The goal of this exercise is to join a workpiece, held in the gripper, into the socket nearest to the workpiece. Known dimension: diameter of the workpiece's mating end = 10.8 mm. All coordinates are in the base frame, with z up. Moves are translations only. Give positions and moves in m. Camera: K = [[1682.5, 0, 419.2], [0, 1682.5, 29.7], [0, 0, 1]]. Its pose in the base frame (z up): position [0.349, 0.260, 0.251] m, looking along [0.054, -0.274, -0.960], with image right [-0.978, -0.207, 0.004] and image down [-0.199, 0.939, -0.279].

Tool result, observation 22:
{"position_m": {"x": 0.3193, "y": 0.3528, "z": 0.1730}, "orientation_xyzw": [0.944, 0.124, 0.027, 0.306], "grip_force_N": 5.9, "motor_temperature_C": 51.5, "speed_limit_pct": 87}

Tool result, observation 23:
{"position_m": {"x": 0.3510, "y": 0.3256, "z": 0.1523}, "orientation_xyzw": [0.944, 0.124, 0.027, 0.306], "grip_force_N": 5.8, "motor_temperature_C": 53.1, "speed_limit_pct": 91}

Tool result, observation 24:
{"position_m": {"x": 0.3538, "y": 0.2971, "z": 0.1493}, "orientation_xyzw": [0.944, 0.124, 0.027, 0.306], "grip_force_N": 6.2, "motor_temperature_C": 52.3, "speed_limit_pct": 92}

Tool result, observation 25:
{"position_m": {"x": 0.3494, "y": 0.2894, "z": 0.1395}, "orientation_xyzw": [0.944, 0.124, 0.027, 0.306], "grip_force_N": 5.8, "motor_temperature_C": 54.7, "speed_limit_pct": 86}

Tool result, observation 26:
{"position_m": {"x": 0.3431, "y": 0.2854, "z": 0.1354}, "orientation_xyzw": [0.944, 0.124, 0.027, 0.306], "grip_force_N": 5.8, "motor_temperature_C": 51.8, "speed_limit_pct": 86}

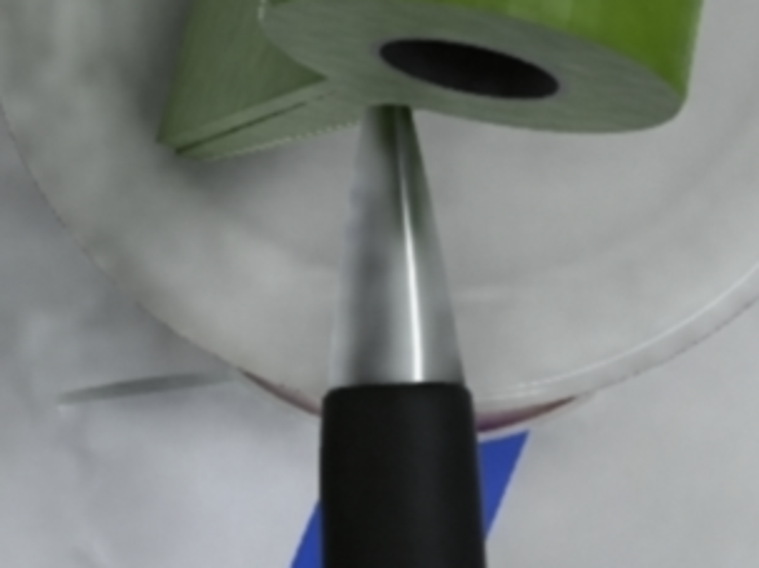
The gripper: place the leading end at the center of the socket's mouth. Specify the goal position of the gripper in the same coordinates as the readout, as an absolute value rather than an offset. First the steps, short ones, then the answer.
Now at {"x": 0.3431, "y": 0.2854, "z": 0.1354}
Move by {"x": -0.0052, "y": -0.0015, "z": 0.0091}
x: 0.3431 - 0.0052 = 0.3379
y: 0.2854 - 0.0015 = 0.2839
z: 0.1354 + 0.0091 = 0.1445
Final answer: {"x": 0.3379, "y": 0.2839, "z": 0.1445}
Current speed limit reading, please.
86%
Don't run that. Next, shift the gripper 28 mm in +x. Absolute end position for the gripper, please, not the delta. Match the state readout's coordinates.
{"x": 0.3711, "y": 0.2854, "z": 0.1354}
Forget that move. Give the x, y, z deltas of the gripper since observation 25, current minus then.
{"x": -0.0063, "y": -0.0040, "z": -0.0041}
